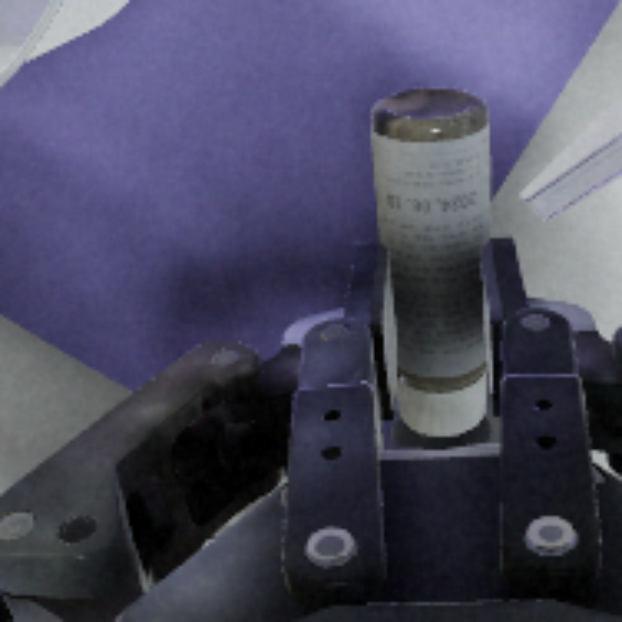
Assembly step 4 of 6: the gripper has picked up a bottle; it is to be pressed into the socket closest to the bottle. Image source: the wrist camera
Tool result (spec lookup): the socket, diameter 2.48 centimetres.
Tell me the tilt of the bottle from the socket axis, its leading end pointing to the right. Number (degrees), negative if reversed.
0.3

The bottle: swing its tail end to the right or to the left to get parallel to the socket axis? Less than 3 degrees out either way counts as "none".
none

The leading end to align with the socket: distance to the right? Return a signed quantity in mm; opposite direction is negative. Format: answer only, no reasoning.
-0.5

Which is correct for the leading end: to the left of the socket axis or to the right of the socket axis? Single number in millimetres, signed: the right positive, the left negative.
0.5

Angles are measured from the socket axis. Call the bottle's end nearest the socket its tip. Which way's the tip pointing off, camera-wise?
Away from the camera.

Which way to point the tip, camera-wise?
Toward the camera.

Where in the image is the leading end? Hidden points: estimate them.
[442, 410]

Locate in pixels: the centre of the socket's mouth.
[441, 430]

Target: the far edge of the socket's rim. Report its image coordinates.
[440, 405]

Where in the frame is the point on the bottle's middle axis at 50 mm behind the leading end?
[434, 226]

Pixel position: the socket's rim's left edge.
[390, 432]

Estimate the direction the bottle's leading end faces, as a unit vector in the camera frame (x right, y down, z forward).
[0.05, 0.83, 0.56]

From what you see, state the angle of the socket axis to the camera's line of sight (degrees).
57.7 degrees

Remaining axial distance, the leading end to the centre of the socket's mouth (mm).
5.4 mm
